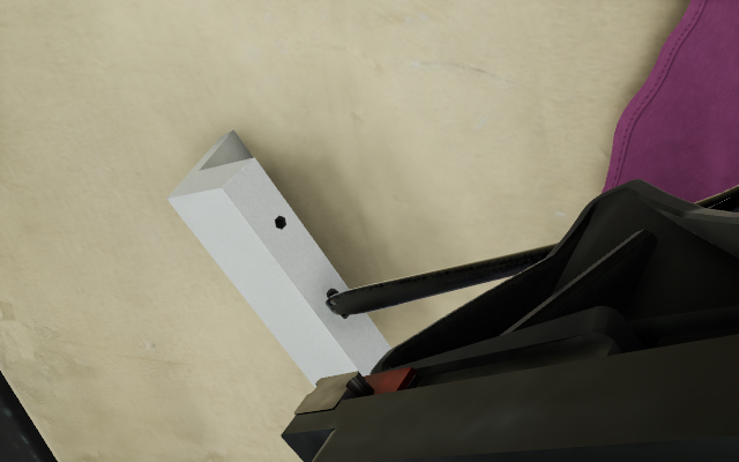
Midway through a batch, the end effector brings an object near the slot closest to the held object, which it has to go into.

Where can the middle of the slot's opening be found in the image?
[339, 302]
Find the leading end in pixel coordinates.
[328, 307]
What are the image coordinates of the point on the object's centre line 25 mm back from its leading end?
[374, 295]
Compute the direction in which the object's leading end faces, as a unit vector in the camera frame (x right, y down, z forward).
[-0.59, 0.21, 0.78]
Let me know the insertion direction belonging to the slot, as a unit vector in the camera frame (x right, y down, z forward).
[-0.62, 0.05, 0.79]
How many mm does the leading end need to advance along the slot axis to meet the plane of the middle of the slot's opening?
4 mm
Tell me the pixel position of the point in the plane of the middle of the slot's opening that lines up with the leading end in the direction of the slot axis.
[320, 307]
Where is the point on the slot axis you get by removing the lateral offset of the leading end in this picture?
[346, 303]
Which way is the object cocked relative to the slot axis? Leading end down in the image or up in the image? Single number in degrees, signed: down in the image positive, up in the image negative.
9.4
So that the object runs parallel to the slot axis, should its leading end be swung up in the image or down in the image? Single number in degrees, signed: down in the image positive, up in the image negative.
-9.4
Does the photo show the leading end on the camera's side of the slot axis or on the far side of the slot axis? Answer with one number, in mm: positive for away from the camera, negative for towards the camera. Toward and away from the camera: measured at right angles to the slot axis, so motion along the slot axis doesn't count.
-7
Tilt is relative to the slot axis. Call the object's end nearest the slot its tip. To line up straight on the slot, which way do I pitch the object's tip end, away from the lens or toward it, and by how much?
Toward the lens, 1.8°
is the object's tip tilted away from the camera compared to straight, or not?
yes
